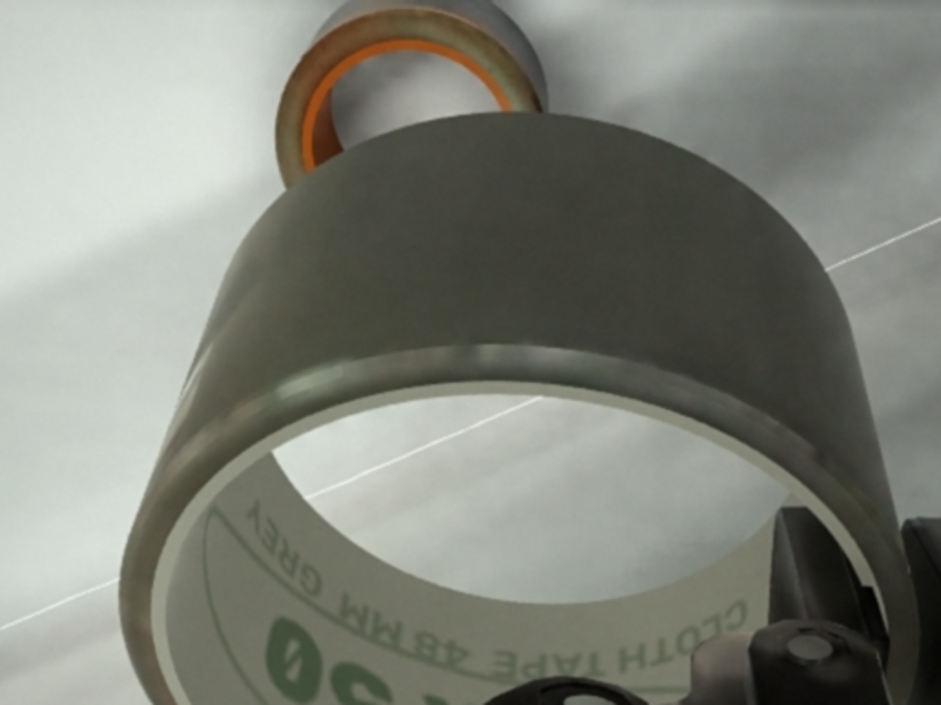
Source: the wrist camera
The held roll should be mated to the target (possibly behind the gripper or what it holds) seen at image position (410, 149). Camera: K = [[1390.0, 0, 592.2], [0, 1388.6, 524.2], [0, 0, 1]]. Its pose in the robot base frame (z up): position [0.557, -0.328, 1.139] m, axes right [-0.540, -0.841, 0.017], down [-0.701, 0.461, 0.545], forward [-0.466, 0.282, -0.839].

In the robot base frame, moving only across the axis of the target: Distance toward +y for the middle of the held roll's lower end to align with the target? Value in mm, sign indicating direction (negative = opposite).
13.4
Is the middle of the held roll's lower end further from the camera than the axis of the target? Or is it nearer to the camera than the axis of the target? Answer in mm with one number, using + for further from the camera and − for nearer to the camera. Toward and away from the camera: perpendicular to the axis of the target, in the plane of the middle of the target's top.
6.8
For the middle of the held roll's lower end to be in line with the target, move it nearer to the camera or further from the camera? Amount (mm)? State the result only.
Nearer, 6.8 mm
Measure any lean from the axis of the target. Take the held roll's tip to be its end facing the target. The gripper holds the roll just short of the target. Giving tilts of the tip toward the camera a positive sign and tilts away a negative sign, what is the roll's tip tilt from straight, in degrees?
+9°
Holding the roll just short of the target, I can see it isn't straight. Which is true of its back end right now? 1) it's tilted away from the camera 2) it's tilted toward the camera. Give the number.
1
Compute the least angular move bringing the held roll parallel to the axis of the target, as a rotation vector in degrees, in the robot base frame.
[6, 7, 0]
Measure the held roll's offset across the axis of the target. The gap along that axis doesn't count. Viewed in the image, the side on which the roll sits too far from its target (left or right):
Right
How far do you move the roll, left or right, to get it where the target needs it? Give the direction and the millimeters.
25.0 mm left
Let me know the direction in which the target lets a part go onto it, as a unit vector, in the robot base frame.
[0.00, 0.00, -1.00]
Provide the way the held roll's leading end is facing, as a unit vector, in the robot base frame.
[0.13, -0.10, -0.99]
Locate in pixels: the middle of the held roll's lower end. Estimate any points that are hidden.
(537, 406)
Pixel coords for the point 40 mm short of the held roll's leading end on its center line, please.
(526, 620)
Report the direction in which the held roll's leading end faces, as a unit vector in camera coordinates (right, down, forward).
[0.00, -0.67, 0.74]
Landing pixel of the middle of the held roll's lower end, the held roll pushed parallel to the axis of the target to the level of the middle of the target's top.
(544, 210)
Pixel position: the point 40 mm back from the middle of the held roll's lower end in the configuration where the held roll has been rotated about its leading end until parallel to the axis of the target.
(531, 576)
